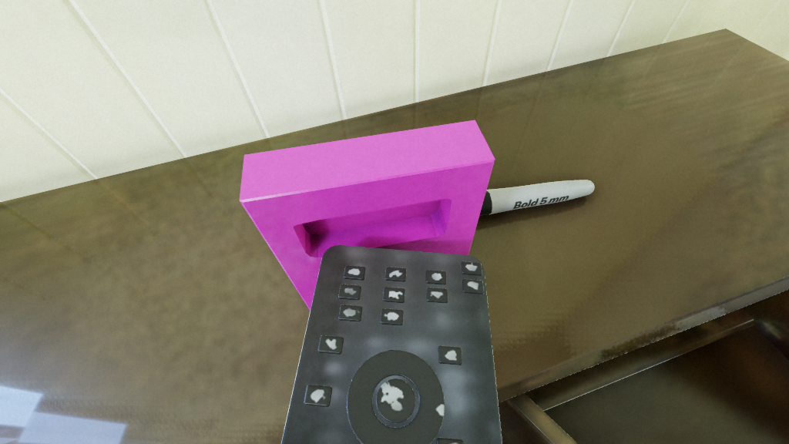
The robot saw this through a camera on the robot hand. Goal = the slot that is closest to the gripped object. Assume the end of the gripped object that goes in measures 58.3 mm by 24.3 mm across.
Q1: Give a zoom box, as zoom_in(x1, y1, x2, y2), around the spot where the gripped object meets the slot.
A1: zoom_in(180, 24, 600, 444)
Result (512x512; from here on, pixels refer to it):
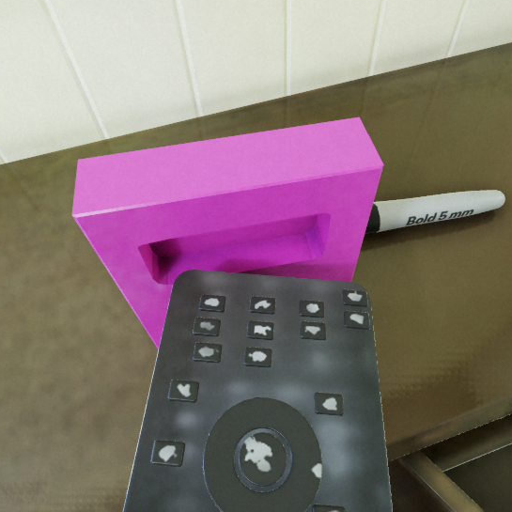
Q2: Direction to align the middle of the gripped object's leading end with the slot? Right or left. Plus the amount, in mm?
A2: left, 7.3 mm
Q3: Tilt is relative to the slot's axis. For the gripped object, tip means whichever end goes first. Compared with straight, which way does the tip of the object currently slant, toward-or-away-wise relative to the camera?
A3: Away from the camera
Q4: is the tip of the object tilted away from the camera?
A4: yes
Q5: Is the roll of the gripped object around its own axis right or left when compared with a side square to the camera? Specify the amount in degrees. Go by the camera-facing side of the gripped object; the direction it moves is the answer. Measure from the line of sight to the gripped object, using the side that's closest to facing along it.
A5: right, 2.1°
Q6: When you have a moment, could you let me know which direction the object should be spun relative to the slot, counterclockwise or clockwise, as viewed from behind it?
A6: Counterclockwise
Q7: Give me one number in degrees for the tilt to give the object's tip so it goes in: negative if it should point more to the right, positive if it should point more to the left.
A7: +14.0°
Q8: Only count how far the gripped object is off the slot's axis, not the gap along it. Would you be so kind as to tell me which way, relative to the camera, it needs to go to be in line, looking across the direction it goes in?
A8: Toward the camera
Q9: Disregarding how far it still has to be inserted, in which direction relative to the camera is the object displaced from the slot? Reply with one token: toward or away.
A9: away
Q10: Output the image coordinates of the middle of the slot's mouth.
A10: (238, 251)
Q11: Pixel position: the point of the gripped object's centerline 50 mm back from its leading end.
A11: (260, 468)
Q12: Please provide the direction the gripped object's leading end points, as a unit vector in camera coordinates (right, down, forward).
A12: [0.06, -0.80, 0.59]
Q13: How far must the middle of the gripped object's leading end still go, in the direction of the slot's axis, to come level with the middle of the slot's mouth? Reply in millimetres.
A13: 12.9 mm
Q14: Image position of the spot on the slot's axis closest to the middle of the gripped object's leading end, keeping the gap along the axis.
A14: (245, 285)
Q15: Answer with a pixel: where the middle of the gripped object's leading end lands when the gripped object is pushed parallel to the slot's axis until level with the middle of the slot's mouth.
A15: (263, 259)
